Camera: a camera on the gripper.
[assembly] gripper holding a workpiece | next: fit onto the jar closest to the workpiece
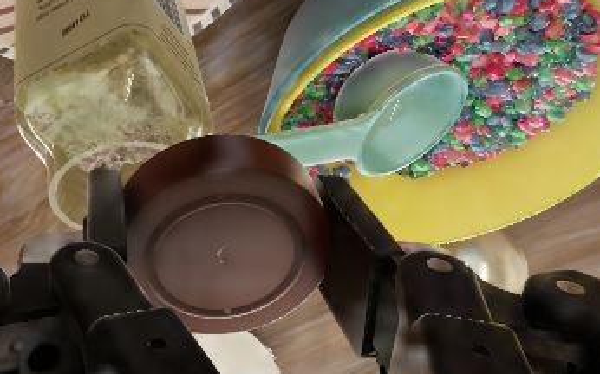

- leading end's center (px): (215, 219)
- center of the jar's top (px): (125, 192)
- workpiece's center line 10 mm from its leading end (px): (222, 251)
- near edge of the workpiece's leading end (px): (203, 134)
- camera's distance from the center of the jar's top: 18.8 cm
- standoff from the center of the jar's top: 19.5 mm
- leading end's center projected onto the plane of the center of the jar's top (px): (199, 151)
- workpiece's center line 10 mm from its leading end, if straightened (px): (224, 258)
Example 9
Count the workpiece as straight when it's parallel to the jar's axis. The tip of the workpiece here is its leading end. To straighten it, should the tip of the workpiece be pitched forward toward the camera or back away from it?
The tip should be pitched forward toward the camera.
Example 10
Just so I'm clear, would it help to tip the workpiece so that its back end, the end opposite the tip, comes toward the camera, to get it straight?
No
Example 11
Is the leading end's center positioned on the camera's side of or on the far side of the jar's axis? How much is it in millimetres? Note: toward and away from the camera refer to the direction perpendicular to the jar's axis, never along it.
camera's side, 10.9 mm
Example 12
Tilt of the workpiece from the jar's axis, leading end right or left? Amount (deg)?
right, 1°
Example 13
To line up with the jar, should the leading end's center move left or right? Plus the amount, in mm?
left, 19.4 mm
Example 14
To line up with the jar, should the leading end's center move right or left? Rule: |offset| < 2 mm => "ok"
left
